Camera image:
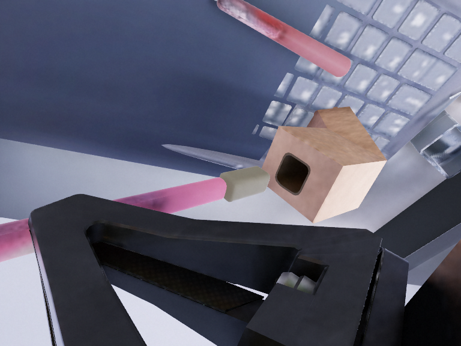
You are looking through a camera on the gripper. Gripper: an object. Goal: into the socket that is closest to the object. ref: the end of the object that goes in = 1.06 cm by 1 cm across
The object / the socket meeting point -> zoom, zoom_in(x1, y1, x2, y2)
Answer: zoom_in(180, 90, 350, 260)
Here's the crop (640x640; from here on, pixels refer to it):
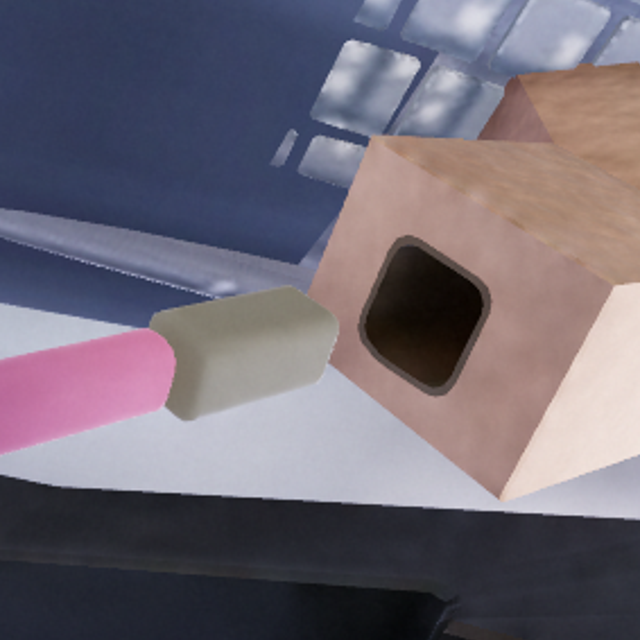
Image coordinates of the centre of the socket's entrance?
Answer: (420, 317)
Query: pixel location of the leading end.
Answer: (304, 333)
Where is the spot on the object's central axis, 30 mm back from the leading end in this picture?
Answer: (115, 382)
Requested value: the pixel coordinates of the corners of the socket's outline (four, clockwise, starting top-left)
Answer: (401, 235), (491, 295), (439, 399), (357, 336)
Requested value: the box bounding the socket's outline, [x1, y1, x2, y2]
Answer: [357, 235, 491, 399]
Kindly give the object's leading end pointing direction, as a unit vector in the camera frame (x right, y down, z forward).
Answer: [0.72, -0.16, 0.68]
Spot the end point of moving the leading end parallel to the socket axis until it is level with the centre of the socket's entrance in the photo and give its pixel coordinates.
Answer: (400, 320)
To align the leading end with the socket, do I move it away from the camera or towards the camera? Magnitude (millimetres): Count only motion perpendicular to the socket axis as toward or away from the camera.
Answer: Towards, 3 mm
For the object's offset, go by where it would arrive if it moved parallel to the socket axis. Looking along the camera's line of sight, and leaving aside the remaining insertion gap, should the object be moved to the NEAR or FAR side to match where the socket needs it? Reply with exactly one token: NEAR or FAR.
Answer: NEAR
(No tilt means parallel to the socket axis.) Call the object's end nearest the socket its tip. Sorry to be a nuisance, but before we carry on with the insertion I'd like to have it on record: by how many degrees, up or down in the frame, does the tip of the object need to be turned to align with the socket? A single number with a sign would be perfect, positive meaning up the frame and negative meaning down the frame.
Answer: -5°
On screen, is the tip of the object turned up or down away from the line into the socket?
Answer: up
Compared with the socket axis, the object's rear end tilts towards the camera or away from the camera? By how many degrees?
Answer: 0°
